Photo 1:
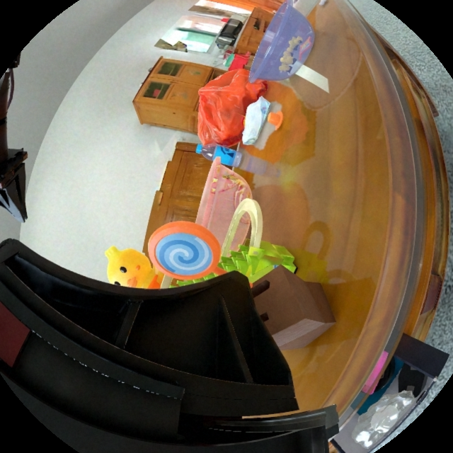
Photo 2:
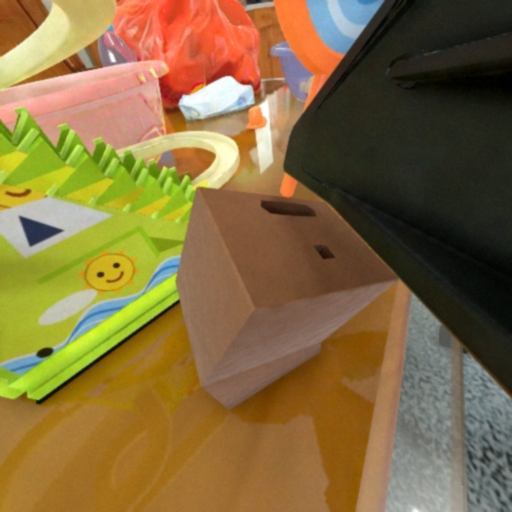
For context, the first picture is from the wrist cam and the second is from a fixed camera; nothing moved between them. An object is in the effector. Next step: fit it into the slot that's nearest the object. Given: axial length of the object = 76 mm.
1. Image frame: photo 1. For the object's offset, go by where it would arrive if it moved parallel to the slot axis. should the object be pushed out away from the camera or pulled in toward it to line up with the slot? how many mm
pulled in toward the camera, 3.7 mm
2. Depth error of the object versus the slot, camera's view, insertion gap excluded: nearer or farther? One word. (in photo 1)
farther
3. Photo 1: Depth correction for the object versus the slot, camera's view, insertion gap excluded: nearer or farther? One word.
nearer
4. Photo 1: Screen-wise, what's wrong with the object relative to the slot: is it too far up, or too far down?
It's too far up on the screen.
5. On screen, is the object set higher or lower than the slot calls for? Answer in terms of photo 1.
higher
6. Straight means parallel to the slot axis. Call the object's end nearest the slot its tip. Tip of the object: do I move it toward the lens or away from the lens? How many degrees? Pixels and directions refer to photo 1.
Away from the lens, 10.2°
